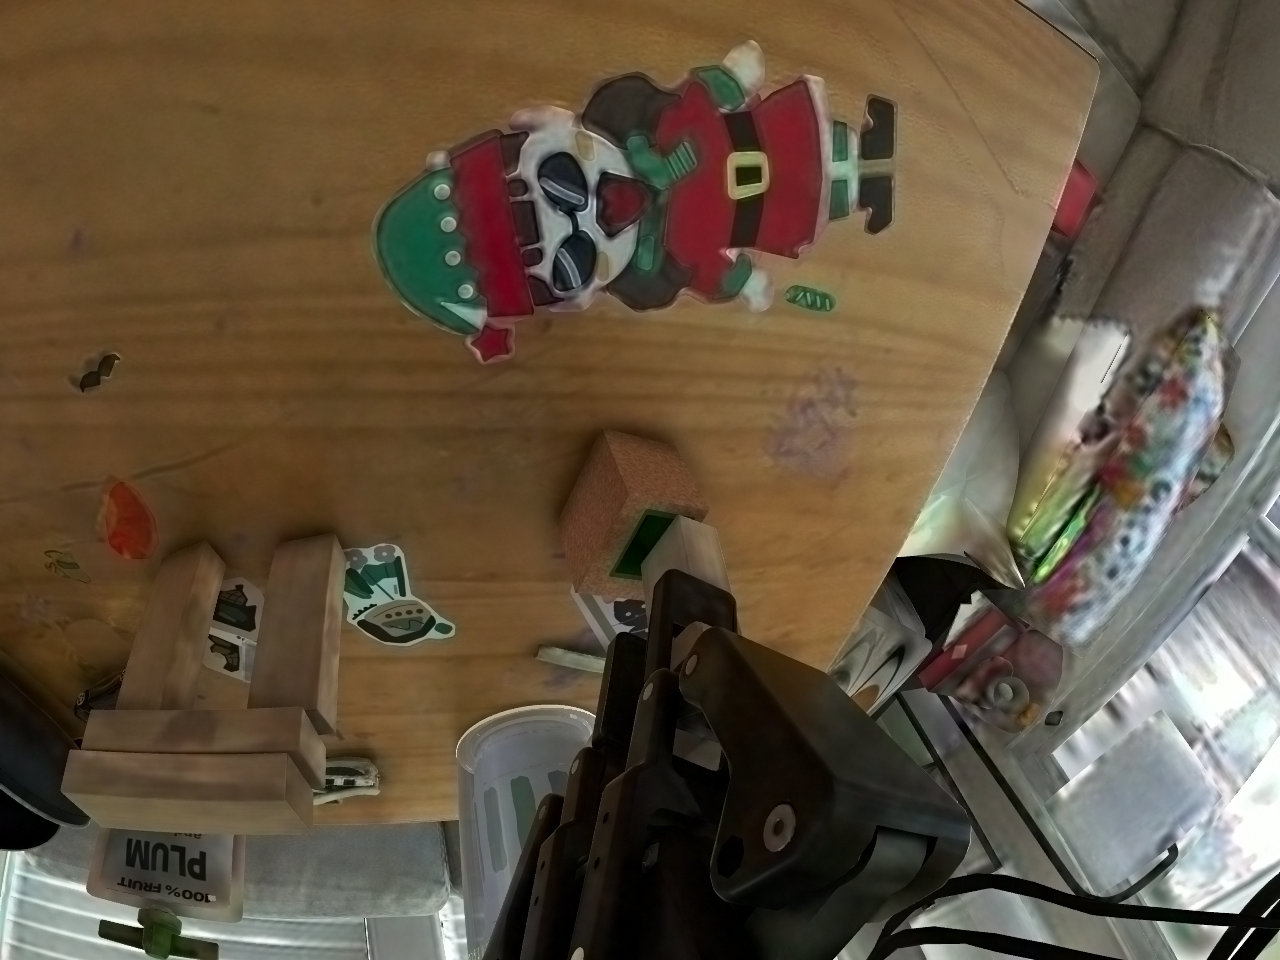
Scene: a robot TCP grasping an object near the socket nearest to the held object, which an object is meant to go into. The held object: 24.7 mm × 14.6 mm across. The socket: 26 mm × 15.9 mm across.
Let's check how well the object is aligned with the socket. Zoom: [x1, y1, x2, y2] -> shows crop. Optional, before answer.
[520, 410, 900, 790]
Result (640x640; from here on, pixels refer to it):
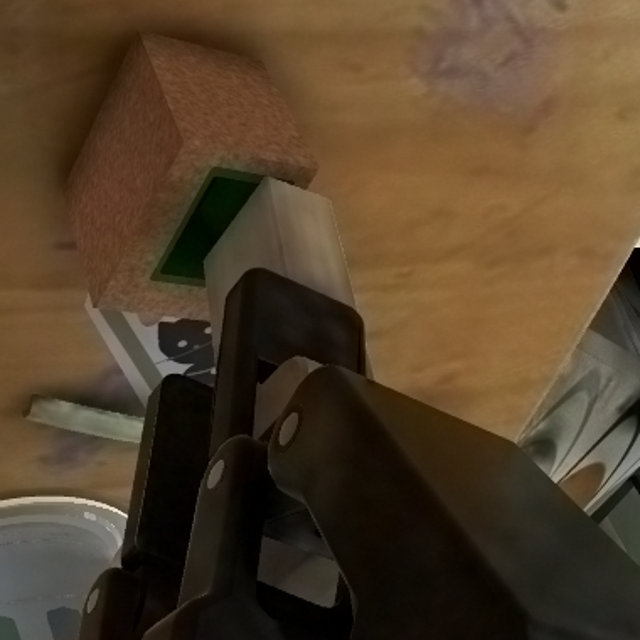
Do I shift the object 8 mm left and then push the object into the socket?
Not yet. Swing the object's tail end 10 degrees right and 5 degrees farther from the camera, pivoting on its leading end. Roll it 3 degrees counterclockwise, as seen from its tail end. Then make that move, and guide it straight in.
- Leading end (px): (265, 229)
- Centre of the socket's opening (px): (221, 231)
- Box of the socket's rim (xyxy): [158, 175, 285, 282]
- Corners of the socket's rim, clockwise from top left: (214, 175), (285, 188), (227, 282), (158, 273)
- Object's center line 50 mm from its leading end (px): (302, 442)
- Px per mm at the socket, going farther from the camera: 3.5
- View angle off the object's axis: 44 degrees
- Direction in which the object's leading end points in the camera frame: [-0.08, -0.60, 0.79]
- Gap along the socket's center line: 4 mm
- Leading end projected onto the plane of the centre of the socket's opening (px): (259, 216)
